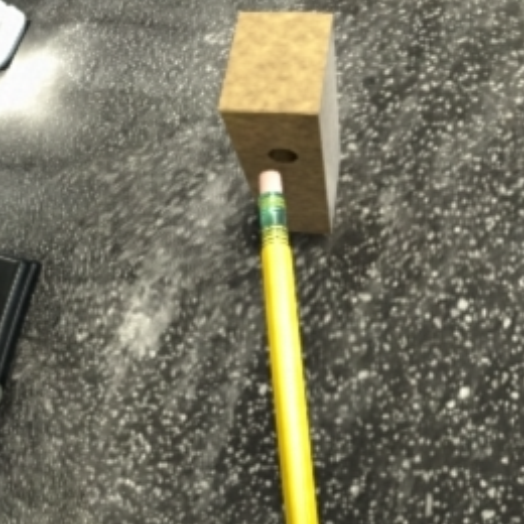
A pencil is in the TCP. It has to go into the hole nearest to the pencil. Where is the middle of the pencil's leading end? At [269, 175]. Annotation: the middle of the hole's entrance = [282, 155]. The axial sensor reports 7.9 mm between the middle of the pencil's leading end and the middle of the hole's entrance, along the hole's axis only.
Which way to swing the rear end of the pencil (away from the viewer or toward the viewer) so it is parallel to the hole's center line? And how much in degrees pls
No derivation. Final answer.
5 degrees away
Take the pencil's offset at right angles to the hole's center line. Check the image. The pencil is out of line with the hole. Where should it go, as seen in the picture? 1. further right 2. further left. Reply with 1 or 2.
1
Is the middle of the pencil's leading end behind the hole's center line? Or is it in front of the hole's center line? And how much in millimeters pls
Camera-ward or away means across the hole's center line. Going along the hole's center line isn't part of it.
1.8 mm in front
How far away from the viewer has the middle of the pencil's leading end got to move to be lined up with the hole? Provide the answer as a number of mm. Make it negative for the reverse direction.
1.8
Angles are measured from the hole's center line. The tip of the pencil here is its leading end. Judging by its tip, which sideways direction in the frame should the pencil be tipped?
Right
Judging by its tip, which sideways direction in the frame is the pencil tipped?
Left
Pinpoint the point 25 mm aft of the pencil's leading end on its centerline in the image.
[276, 252]
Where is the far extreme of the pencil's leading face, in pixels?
[268, 180]
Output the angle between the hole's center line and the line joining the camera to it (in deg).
63
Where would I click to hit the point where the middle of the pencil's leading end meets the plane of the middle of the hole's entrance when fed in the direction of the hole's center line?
[273, 151]
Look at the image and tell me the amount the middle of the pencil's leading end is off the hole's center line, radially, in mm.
3.5
